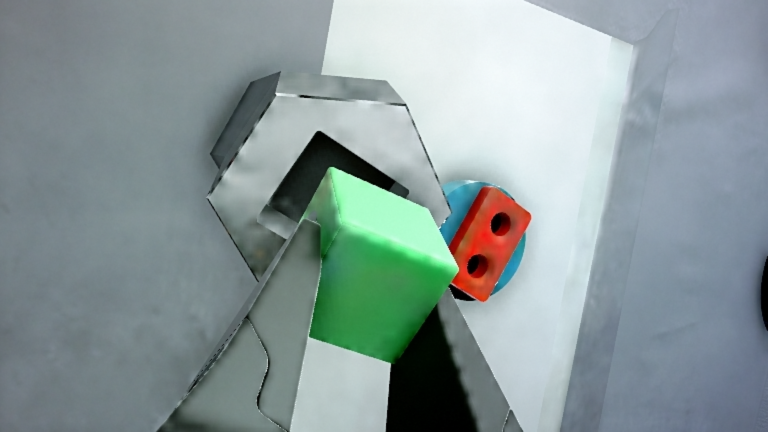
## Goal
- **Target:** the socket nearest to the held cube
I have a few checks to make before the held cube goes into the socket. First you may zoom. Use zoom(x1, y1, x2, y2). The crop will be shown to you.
zoom(190, 0, 540, 350)
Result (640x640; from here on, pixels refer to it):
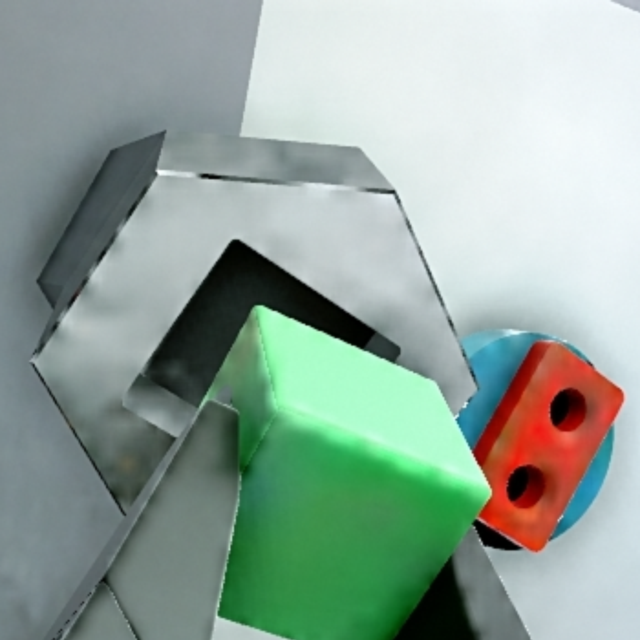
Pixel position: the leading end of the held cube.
[300, 427]
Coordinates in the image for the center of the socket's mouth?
[262, 376]
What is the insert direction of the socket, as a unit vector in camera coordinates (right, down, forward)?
[-0.12, -0.36, 0.92]
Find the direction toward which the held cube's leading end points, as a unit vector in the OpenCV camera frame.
[-0.17, -0.46, 0.87]
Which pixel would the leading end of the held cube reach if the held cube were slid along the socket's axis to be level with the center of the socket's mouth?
[291, 382]
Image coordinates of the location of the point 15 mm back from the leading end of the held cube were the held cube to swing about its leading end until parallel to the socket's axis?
[310, 476]
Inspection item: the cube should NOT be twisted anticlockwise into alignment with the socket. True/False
True
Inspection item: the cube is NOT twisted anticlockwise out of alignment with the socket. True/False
False
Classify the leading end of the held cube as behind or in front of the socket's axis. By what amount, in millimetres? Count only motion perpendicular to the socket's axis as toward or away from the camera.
2 mm behind
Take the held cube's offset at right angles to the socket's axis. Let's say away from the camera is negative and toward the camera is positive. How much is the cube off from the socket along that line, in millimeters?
-2 mm
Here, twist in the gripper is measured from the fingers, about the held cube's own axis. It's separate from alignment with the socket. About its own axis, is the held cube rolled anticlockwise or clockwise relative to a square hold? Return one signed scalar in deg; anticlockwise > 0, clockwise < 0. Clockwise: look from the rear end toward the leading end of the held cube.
1
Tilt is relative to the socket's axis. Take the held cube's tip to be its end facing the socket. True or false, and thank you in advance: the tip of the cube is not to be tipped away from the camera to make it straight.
False
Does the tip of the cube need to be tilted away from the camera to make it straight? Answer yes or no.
yes
